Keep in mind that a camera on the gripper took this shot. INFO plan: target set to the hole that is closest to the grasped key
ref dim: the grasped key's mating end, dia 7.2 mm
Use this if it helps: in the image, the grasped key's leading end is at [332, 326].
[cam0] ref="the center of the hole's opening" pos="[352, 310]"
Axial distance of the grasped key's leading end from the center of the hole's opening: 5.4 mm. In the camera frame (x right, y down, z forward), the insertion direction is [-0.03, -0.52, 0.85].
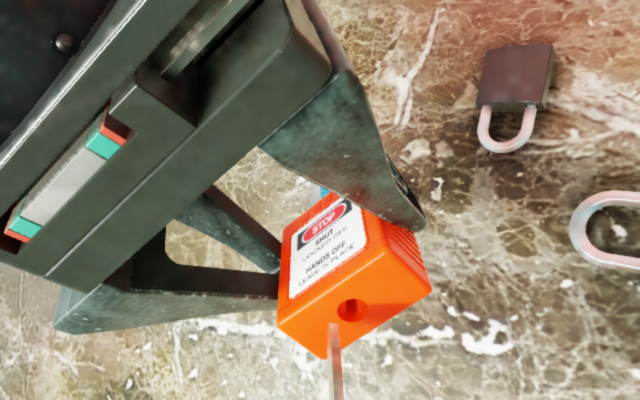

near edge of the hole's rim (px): [352, 298]
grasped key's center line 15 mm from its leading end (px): [335, 373]
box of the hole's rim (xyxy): [337, 298, 368, 322]
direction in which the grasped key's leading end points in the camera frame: [-0.02, -0.46, 0.89]
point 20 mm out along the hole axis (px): [360, 374]
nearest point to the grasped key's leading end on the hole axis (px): [354, 326]
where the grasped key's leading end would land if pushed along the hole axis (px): [331, 311]
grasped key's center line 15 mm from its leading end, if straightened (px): [335, 376]
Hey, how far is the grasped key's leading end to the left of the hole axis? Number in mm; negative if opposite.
5.7
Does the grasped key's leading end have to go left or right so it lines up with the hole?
right
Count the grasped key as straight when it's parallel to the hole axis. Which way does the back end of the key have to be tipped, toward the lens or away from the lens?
Away from the lens
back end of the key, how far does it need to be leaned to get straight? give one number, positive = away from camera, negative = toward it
+4°
